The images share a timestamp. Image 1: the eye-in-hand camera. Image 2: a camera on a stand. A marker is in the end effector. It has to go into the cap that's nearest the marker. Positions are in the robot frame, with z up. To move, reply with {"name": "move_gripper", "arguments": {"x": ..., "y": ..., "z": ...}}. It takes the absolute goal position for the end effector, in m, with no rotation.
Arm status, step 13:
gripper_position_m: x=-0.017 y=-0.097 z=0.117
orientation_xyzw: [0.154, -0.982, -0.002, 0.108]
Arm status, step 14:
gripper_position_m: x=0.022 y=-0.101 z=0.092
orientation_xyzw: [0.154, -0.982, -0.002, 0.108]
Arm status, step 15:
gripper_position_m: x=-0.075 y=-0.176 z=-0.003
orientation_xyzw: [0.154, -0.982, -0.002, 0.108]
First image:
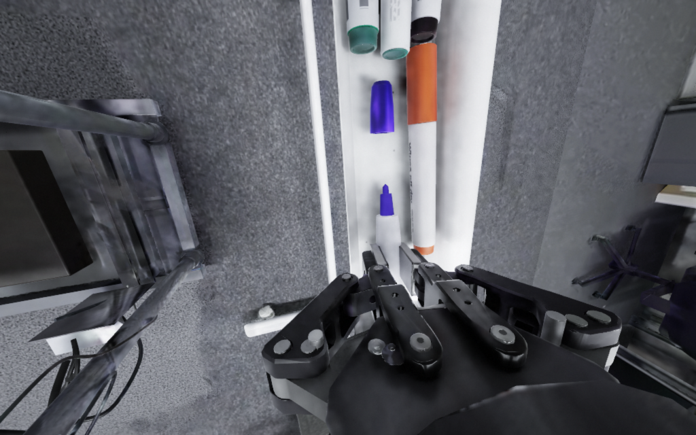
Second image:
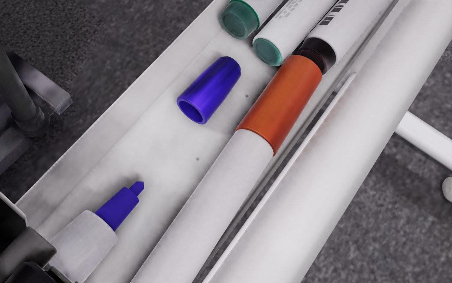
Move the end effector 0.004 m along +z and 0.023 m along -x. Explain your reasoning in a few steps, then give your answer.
Now at x=-0.075 y=-0.176 z=-0.003
Move by x=-0.023 y=0.000 z=0.004
x: -0.075 - 0.023 = -0.098
y: -0.176 + 0.000 = -0.176
z: -0.003 + 0.004 = 0.001
Answer: {"name": "move_gripper", "arguments": {"x": -0.098, "y": -0.176, "z": 0.001}}
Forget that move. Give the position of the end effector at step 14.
x=0.022 y=-0.101 z=0.092
